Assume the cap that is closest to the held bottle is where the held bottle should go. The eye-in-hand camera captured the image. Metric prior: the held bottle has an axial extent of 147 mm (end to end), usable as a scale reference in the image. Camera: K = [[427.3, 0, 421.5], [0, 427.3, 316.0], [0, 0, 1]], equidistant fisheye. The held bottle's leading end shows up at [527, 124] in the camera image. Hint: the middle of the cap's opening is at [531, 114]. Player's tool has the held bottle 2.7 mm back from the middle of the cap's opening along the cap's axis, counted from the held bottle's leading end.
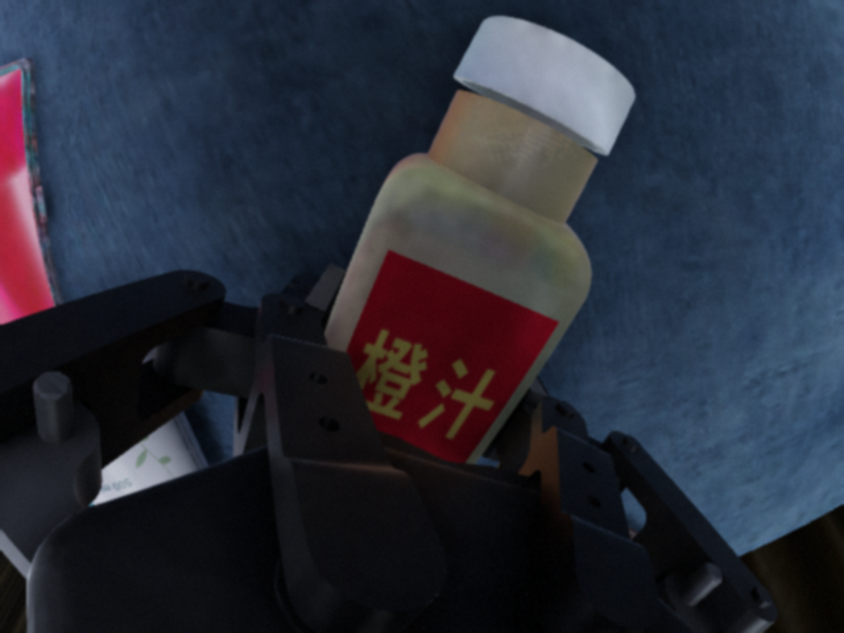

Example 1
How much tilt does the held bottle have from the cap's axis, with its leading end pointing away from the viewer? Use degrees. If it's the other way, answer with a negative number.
3
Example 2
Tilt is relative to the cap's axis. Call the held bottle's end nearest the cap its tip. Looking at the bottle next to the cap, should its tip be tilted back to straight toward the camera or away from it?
Its tip should be tilted back toward the camera.
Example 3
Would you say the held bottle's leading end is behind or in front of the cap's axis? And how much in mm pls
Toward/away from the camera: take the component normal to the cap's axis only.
Unclear from this view: somewhere between 9.0 mm in front and 10.0 mm behind. I'd look again from closer, or from another side.
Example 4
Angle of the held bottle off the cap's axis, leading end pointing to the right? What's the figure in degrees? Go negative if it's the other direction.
-1
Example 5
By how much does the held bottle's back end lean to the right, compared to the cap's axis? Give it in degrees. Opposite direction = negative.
1
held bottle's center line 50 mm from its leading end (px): [436, 309]
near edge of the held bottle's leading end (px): [531, 117]
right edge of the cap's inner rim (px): [598, 151]
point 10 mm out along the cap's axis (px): [512, 151]
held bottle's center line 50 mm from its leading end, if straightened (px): [436, 304]
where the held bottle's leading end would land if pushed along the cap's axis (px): [533, 114]
